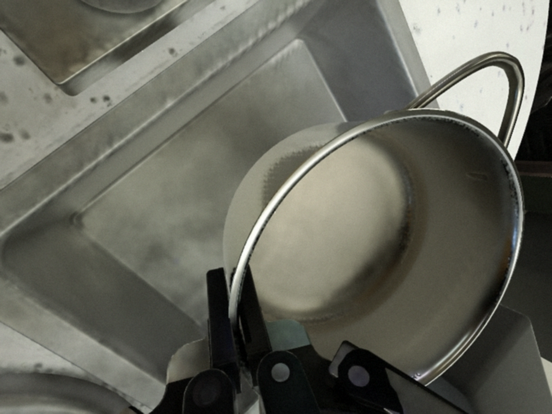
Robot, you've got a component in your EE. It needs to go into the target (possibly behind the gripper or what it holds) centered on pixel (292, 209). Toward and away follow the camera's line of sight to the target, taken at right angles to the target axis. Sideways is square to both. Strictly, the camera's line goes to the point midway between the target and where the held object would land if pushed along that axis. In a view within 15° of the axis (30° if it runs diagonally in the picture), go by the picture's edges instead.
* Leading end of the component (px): (323, 229)
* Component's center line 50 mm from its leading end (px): (379, 273)
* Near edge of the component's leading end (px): (244, 193)
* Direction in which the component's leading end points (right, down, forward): [-0.31, -0.30, 0.90]
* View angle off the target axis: 29.4°
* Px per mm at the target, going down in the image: 1.7
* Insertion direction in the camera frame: [-0.40, -0.18, 0.90]
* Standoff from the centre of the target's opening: 8 mm
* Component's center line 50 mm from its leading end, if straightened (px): (390, 259)
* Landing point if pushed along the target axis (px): (316, 225)
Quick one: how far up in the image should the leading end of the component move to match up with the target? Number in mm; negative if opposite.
3
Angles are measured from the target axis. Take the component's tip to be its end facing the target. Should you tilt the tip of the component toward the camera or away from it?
toward
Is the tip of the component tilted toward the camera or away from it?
away
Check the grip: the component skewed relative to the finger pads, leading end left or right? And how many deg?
Left, 4.8°
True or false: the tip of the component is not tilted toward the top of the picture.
False
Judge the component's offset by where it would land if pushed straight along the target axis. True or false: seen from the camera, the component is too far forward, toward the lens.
False
